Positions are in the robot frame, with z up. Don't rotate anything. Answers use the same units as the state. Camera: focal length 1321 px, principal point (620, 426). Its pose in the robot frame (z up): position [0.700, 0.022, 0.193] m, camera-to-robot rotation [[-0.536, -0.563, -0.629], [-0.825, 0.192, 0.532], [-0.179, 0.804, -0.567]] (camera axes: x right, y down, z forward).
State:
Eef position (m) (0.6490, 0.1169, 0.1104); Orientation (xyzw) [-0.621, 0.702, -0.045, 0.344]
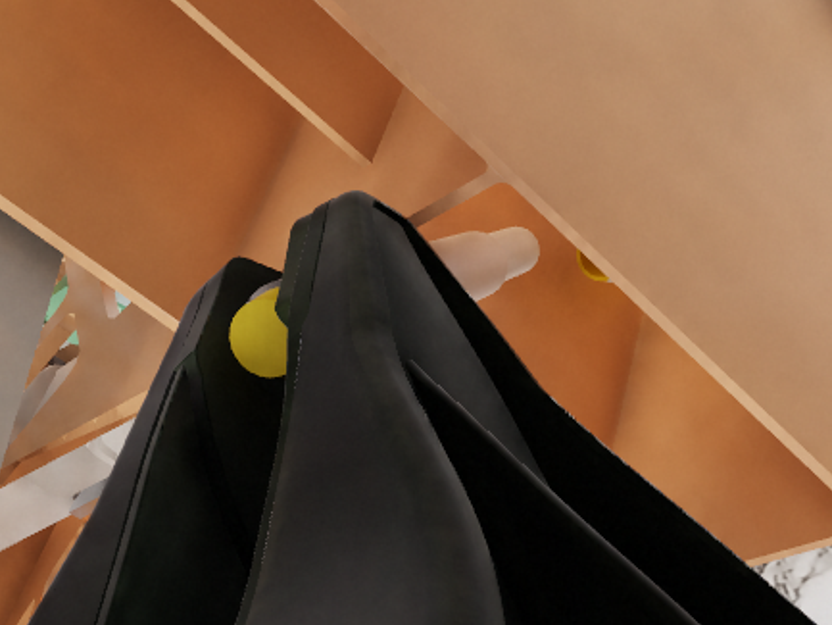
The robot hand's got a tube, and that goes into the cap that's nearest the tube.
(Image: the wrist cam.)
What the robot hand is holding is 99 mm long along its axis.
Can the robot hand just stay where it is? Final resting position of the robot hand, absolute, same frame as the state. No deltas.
(0.6490, 0.1169, 0.1104)

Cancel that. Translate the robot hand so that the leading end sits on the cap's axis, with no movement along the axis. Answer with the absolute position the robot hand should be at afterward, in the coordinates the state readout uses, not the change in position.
(0.6478, 0.1139, 0.1112)

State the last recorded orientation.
[-0.621, 0.702, -0.045, 0.344]
